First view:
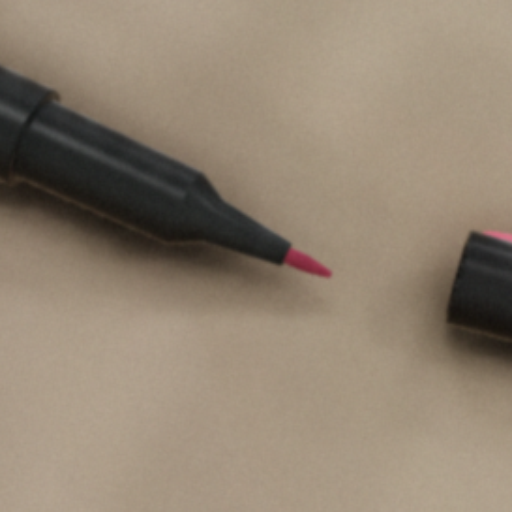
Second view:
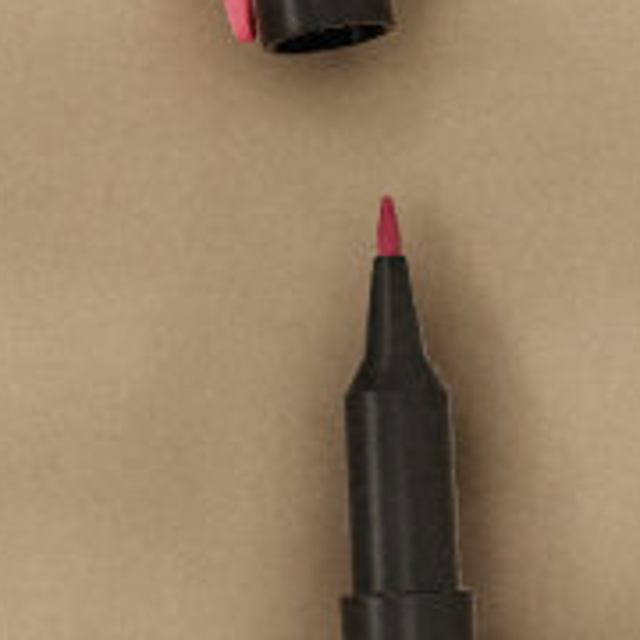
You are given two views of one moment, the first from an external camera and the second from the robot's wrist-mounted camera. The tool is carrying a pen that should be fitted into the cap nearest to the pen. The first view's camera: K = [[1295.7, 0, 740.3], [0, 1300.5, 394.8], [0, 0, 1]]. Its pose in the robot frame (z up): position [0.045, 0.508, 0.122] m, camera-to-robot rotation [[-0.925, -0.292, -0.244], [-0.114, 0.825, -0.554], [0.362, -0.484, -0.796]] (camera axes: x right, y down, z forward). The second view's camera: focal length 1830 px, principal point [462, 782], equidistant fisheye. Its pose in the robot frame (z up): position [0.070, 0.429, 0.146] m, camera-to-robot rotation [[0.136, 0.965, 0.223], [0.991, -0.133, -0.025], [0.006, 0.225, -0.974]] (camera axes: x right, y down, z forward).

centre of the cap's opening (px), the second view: [329, 39]
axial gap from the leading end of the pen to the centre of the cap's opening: 12.5 mm
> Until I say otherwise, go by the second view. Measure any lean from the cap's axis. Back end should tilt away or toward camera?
away
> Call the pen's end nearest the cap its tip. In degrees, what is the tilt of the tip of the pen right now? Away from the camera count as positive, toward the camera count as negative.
+6°
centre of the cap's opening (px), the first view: [457, 276]
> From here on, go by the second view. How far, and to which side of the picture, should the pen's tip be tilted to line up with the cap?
8° to the left
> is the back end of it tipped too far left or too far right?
left
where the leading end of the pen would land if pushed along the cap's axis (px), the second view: [358, 41]
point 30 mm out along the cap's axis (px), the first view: [167, 193]
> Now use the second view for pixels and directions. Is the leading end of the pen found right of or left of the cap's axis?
right
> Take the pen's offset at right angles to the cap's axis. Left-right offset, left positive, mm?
-2.1 mm
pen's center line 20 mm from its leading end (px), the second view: [398, 448]
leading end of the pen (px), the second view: [386, 195]
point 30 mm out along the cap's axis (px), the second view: [399, 419]
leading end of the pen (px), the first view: [331, 275]
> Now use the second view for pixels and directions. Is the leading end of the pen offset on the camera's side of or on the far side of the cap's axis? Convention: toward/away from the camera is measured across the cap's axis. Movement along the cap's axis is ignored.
far side
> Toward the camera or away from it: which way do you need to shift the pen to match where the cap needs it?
Toward
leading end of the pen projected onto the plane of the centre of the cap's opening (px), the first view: [448, 308]
